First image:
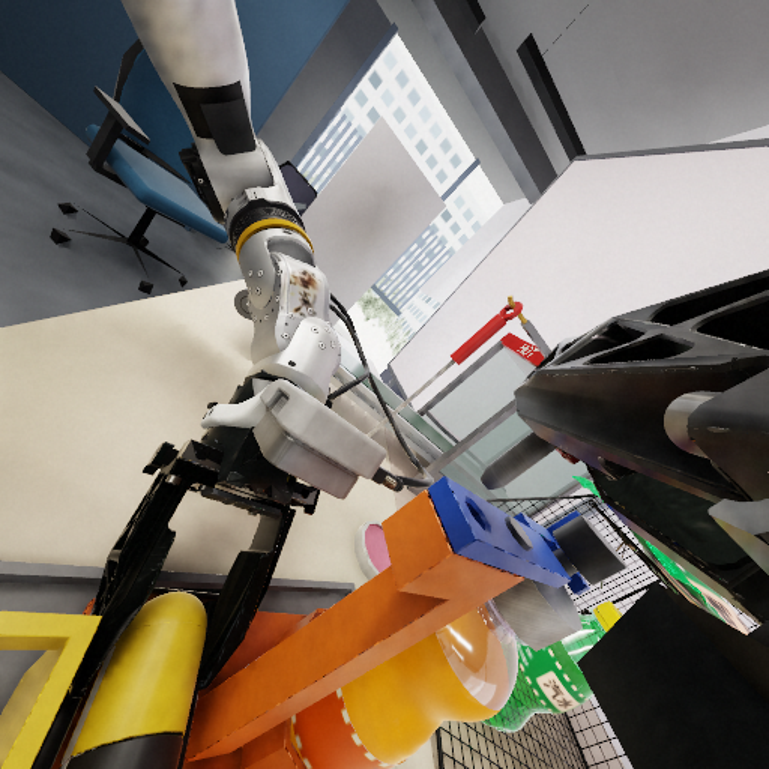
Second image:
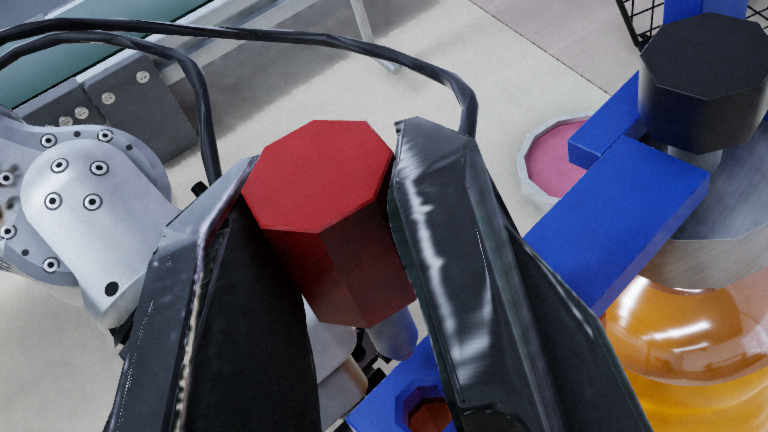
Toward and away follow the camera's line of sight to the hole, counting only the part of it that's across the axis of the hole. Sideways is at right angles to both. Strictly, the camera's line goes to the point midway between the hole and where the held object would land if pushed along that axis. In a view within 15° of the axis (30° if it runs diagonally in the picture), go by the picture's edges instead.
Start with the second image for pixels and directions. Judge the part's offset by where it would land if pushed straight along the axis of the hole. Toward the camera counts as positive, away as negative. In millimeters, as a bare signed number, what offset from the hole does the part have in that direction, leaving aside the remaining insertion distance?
-8.0
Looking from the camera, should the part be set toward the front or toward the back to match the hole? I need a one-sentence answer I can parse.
It should be set toward the front.
